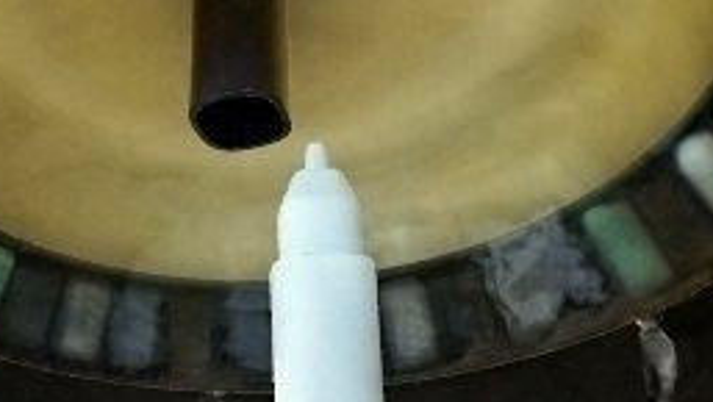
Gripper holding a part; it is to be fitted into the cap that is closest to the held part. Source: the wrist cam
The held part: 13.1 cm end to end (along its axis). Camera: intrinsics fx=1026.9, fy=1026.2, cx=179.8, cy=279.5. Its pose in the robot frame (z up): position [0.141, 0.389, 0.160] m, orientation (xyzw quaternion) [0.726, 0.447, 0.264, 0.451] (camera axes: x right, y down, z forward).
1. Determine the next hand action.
Swing the part's rear end 7° nearer to the camera, pivoting on its leading end. Shift the part 13.7 mm to the left and 4.3 mm nearer to the camera. Then guide it straight in.

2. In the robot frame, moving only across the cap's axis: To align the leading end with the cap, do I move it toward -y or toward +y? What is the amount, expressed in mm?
-y, 11.1 mm

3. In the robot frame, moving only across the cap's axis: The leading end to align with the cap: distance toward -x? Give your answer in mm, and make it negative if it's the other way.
9.1

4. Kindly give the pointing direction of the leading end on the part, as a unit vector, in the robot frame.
[-0.12, 0.04, -0.99]

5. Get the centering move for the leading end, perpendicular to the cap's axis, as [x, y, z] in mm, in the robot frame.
[-9.1, -11.1, 0.0]

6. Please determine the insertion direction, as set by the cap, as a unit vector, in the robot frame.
[0.00, 0.00, -1.00]

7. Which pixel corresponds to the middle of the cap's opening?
(240,122)

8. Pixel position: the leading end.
(315,143)

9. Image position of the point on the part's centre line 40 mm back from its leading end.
(326,352)

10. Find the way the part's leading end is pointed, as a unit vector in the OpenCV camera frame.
[0.00, -0.94, 0.34]

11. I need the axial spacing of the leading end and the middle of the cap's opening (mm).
2.5 mm

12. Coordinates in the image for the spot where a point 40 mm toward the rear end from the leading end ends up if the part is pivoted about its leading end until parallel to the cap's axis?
(324,342)

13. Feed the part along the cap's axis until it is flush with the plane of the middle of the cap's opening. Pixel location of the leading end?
(314,132)

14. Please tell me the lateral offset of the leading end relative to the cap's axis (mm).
14.4 mm
